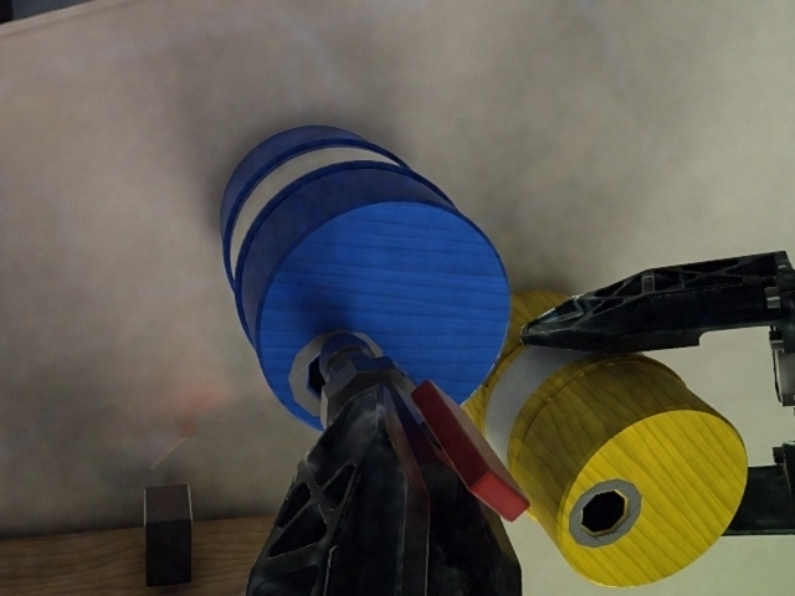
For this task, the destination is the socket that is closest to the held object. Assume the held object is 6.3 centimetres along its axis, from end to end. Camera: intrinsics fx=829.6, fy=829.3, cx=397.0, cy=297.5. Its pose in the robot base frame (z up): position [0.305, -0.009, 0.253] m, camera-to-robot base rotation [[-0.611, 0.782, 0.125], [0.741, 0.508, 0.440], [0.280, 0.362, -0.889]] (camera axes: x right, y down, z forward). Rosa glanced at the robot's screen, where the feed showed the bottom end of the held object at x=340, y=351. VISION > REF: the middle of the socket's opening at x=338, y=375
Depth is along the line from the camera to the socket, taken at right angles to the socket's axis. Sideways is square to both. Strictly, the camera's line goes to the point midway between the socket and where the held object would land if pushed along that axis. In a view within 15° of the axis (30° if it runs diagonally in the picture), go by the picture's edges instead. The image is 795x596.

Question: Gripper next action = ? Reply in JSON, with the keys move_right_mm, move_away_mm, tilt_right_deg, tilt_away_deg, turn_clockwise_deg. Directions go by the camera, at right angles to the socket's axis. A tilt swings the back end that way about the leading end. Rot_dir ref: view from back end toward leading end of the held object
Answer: {"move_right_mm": -2.9, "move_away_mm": 6.3, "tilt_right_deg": -1, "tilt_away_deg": -6, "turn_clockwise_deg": 0}
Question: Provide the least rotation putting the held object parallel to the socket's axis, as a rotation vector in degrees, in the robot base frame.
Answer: [6, -2, 0]
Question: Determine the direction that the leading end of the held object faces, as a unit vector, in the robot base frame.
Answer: [-0.04, -0.10, -0.99]
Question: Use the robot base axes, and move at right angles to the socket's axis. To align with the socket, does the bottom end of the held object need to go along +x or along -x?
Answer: +x
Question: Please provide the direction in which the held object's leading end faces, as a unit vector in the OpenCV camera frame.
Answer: [-0.33, -0.44, 0.84]
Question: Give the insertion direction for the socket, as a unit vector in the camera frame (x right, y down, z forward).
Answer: [-0.28, -0.36, 0.89]
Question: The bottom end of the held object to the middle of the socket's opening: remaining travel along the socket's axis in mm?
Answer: 2.2 mm
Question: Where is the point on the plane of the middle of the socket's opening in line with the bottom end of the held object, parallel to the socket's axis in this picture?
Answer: x=338, y=347
